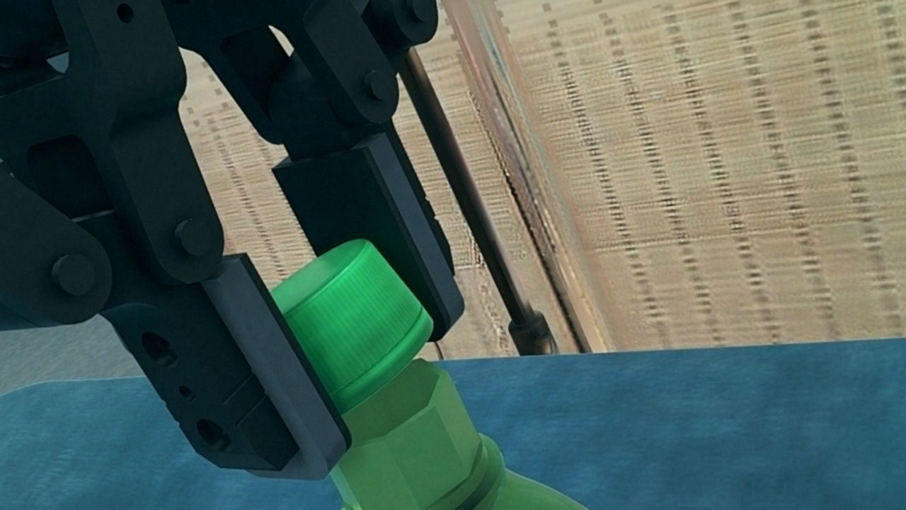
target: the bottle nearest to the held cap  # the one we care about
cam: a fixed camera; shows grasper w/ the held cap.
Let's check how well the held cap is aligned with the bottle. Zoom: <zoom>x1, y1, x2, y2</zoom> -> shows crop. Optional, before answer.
<zoom>180, 220, 470, 510</zoom>
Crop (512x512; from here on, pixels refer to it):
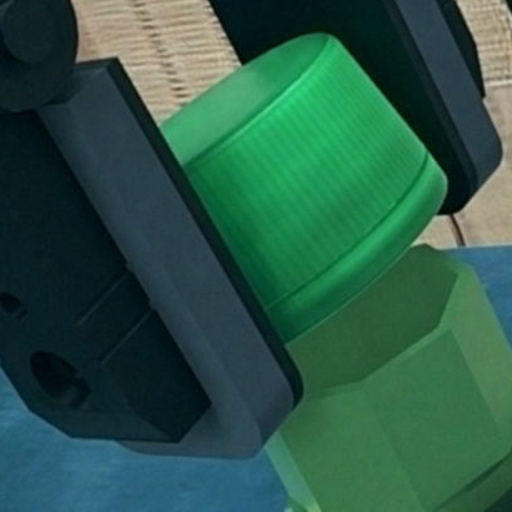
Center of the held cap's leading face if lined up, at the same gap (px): (331, 286)
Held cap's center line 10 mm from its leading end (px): (255, 190)
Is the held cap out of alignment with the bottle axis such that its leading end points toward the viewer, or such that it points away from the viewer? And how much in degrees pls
10° toward
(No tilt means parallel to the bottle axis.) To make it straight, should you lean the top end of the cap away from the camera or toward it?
toward
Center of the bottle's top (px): (349, 322)
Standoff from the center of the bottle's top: 4.2 mm
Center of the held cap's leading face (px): (316, 272)
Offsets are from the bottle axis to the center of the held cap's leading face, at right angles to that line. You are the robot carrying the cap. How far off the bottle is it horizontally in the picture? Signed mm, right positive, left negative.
-0.7 mm
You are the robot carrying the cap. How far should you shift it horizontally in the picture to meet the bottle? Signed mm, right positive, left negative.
+0.7 mm
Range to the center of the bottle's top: 18.9 cm
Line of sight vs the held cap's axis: 75°
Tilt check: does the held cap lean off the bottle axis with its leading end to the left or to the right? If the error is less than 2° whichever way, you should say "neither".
Right
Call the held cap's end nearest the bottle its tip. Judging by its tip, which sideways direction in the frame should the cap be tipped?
Left
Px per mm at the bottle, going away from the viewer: 4.9
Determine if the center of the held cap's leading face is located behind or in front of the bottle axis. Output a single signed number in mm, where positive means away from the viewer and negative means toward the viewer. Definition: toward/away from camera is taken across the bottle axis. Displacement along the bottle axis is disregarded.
4.1
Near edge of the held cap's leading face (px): (332, 316)
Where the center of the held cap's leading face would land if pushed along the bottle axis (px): (334, 308)
